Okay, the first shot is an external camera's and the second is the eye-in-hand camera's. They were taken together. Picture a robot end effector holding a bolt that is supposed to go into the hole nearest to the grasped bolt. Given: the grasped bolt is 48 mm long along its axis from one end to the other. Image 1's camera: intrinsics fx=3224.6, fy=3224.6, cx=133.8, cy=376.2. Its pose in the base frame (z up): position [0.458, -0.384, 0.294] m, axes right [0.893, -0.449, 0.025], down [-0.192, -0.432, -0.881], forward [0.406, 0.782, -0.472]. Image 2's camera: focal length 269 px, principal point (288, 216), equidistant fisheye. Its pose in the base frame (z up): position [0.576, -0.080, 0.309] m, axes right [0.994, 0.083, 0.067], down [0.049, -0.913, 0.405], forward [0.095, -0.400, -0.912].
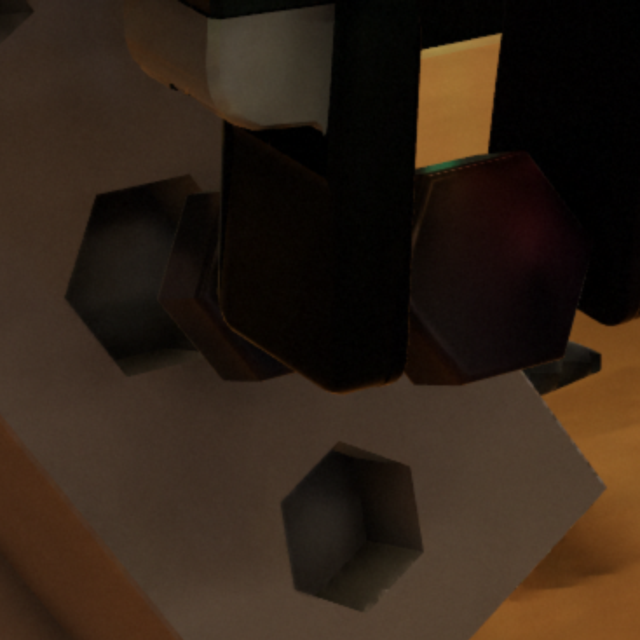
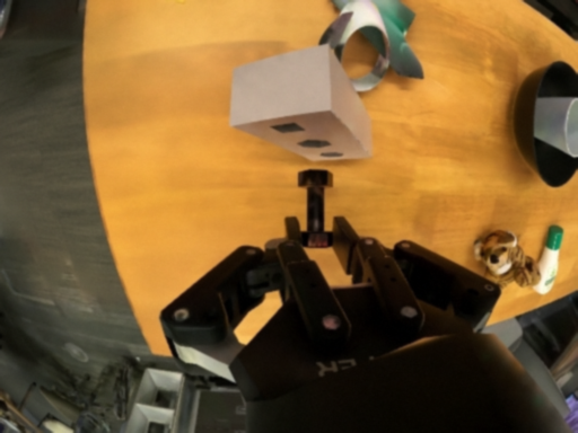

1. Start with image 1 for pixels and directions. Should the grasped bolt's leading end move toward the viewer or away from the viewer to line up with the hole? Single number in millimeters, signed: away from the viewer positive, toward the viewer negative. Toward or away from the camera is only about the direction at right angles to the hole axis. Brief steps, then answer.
Image 1: leading end at (245, 277), hole at (158, 275)
Image 2: leading end at (315, 171), hole at (314, 144)
Let g be the gap along the axis, d the offset away from image 1's camera, and s the offset downward in image 1
s ≈ -0.5 mm
In image 1 it looks 9.2 mm out along the axis: 0.47 g + 0.88 d = 9.2
In image 2 it looks 17.6 mm out along the axis: 0.97 g + 0.1 d + 0.21 s = 17.6
Solving: g = 18.2 mm, d = 0.7 mm
Answer: -0.7

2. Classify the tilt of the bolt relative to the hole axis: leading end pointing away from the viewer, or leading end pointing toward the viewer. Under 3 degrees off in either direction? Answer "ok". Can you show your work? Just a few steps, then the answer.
If it were straight, the bolt would be seen about 30° from end-on
It's seen about 29° from end-on
Its back end leans 30 - 29 = 1° toward the viewer, so its leading end points away from the viewer
Answer: ok

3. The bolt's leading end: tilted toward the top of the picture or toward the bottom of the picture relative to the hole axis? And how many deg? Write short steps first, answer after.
Leading end at (245, 277)
30 mm back along its center line: (394, 271)
If it were straight, that would be at (399, 287)
The difference has a component of 16.1 px toward the top of the picture
At about 10.33 px/mm, that's 16.1 / 10.33 = 1.6 mm
Its back end leans asin(1.6 / 30) = 3° that way, so its leading end points toward the bottom of the picture
Answer: Down, 3 degrees
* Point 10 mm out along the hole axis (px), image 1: (202, 278)
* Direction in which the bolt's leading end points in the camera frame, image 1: [-0.45, -0.01, 0.89]
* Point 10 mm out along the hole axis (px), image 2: (314, 158)
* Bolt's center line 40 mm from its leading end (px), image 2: (315, 233)
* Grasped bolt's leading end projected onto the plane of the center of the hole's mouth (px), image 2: (315, 143)
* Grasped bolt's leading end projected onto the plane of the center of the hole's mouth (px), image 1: (163, 271)
